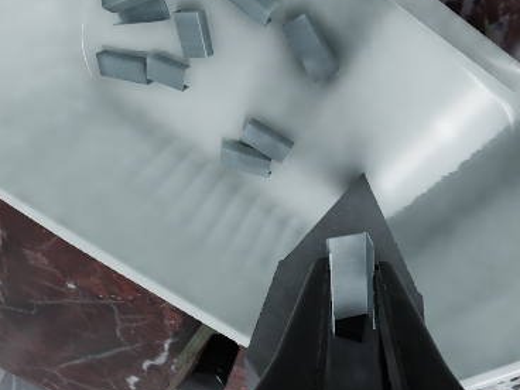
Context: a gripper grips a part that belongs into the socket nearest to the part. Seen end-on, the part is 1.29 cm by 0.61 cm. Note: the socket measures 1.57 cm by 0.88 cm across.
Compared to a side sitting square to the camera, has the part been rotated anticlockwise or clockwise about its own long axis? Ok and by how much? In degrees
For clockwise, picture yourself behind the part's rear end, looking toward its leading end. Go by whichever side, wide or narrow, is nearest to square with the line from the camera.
anticlockwise, 14 degrees
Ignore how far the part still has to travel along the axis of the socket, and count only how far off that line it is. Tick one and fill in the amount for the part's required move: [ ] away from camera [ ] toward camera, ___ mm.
Away from camera, 2.1 mm
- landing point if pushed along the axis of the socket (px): (350, 331)
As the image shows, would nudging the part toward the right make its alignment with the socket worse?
Yes
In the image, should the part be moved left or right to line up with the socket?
Left
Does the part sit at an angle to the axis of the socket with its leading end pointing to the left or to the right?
right
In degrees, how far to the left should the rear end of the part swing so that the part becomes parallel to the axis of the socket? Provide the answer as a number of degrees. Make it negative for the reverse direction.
-10
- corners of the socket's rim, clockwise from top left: (321, 301), (367, 313), (365, 343), (315, 330)
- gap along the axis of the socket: 4.3 mm
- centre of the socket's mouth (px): (342, 321)
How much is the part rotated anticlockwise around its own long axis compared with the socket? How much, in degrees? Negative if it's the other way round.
22
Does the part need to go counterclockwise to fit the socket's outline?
No
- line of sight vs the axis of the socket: 27 degrees
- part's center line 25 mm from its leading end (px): (349, 255)
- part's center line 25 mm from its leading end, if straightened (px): (361, 274)
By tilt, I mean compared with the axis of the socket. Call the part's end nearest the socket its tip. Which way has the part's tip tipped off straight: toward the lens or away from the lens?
Toward the lens, by 13°.
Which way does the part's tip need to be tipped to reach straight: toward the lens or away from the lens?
Away from the lens, by 13°.
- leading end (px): (351, 324)
